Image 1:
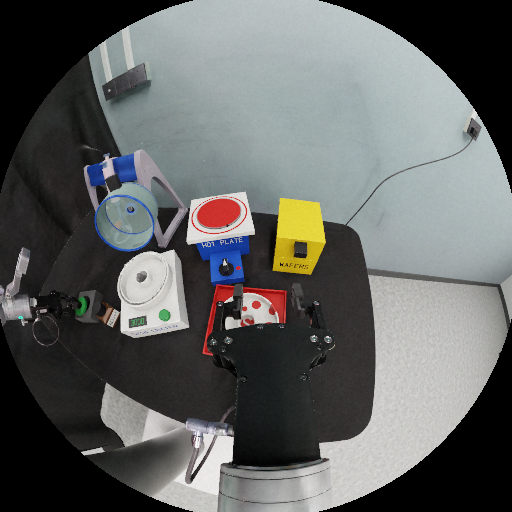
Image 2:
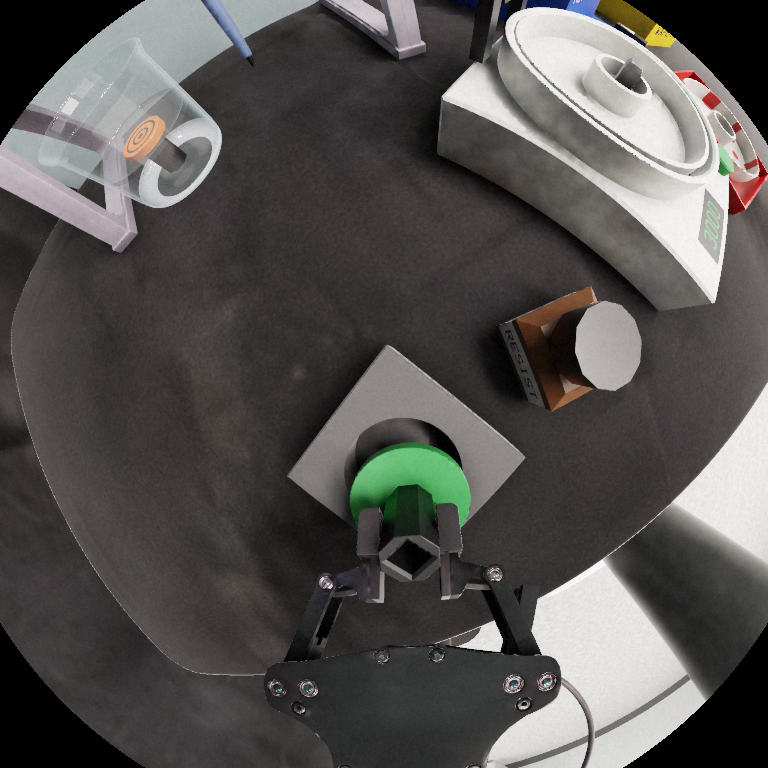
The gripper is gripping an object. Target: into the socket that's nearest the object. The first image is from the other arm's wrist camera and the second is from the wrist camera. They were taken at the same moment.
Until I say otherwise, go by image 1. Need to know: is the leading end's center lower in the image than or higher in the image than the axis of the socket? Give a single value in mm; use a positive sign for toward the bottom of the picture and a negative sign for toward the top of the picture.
+9.6

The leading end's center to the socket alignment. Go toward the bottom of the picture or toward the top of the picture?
up

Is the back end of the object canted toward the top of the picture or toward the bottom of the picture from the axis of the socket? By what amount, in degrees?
1° down

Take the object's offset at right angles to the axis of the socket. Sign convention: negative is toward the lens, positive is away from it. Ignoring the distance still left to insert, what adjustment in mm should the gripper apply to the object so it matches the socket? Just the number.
-1.7

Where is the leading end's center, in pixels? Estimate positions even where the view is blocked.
(81, 306)

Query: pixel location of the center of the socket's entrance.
(84, 304)

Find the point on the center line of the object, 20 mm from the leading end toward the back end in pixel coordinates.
(76, 303)

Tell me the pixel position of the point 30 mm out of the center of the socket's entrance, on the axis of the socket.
(77, 300)

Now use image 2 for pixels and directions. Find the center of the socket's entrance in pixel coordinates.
(403, 475)

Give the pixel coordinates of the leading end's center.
(410, 497)

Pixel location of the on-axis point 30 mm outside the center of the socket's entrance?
(399, 505)

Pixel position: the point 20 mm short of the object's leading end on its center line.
(410, 518)

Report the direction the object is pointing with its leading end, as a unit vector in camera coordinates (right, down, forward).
[0.08, -0.10, 0.99]

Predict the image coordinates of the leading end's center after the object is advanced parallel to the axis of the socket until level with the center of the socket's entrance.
(410, 493)

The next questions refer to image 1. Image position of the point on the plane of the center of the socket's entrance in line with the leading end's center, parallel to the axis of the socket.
(82, 307)

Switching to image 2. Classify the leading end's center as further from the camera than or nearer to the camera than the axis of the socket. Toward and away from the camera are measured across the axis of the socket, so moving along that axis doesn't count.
further

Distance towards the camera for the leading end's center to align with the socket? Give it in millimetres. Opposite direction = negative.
+8.9

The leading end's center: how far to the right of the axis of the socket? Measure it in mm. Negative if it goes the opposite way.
+4.0
